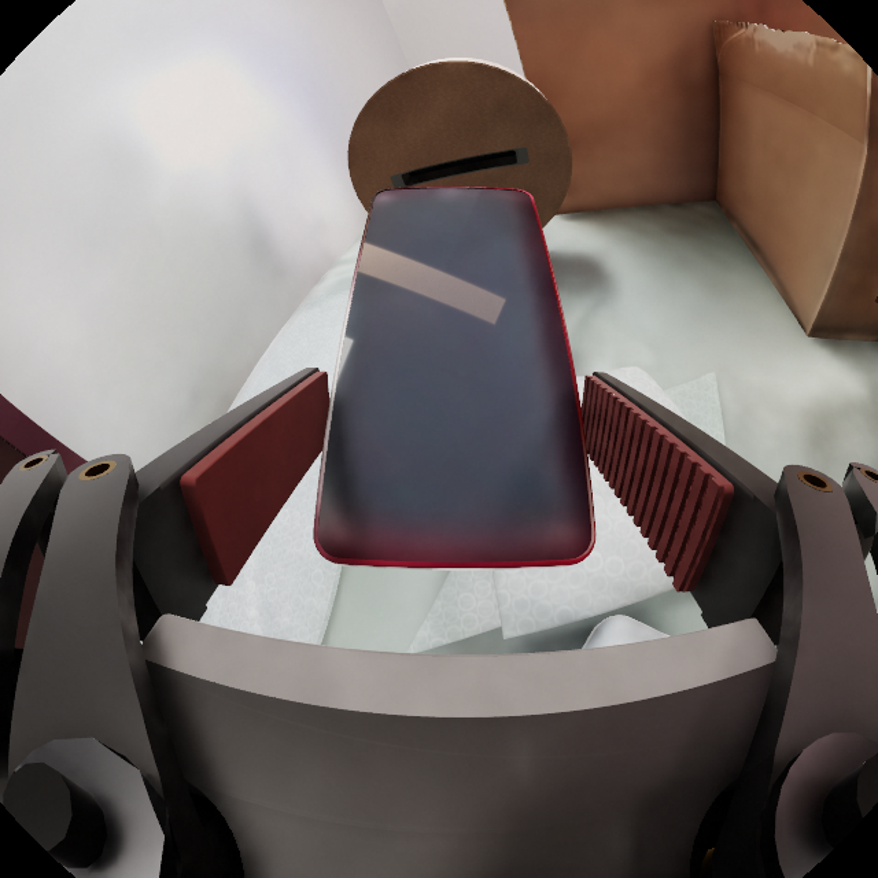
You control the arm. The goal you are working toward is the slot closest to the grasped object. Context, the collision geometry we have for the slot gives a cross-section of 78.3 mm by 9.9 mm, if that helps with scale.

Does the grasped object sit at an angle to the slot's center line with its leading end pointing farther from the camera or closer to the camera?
closer
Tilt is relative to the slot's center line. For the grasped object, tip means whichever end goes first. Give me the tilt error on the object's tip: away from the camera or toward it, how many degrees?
Toward the camera, 7°
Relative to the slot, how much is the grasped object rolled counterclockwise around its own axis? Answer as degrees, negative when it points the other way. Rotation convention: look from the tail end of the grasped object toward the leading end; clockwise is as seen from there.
-16
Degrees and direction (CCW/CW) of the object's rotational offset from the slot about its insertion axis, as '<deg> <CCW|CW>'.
16 CW
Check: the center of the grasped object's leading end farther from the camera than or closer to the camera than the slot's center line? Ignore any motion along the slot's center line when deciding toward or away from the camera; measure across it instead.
closer
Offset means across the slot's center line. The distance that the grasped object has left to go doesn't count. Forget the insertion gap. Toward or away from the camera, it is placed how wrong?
Too much toward the camera
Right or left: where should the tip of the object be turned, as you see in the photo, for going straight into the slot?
right
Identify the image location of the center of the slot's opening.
(458, 167)
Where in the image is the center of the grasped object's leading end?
(452, 193)
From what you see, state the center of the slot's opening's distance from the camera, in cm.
28.1 cm
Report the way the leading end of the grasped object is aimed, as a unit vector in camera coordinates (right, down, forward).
[0.02, -0.92, 0.39]
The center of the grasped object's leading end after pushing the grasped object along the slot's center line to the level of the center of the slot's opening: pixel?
(461, 152)
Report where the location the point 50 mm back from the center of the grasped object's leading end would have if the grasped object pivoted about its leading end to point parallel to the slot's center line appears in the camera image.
(443, 239)
